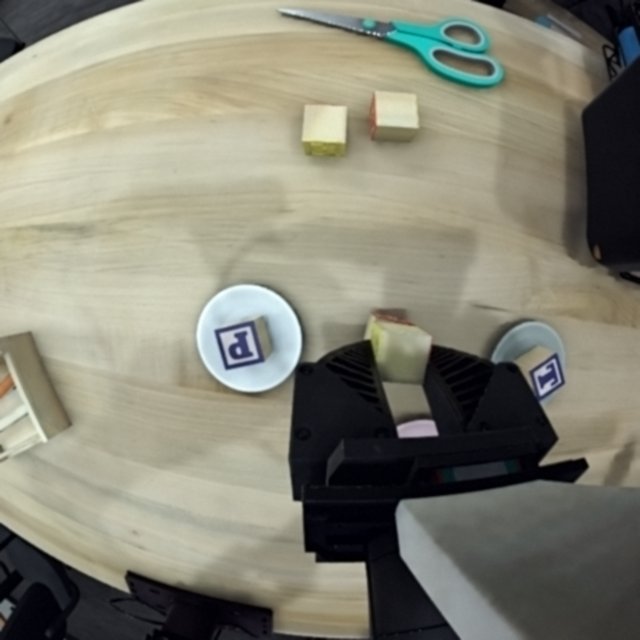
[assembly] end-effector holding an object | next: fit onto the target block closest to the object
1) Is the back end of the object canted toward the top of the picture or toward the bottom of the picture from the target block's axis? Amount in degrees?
Down, 2°
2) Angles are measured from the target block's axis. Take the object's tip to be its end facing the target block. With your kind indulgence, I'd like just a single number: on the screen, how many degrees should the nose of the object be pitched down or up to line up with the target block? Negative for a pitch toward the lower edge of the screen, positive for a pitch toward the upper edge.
-2°
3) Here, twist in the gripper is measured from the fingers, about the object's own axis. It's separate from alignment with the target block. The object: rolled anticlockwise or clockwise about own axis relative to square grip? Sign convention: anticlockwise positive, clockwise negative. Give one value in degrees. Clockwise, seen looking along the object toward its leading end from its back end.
-6
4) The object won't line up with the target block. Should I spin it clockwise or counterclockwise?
Spin it 5° clockwise.
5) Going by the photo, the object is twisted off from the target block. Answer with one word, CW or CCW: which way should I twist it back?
CW
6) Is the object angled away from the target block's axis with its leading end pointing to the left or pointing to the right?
Left
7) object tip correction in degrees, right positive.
3
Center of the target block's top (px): (390, 343)
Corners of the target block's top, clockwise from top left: (375, 315), (417, 325), (405, 369), (364, 360)
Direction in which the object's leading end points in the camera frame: [-0.01, -0.17, 0.99]
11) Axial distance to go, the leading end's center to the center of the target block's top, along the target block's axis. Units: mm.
Can't tell exactly when looking along the axis: probably 0 to 20 mm. A look from the side would help.
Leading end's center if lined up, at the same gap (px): (393, 345)
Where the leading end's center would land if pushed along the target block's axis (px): (389, 343)
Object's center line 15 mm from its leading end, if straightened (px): (396, 351)
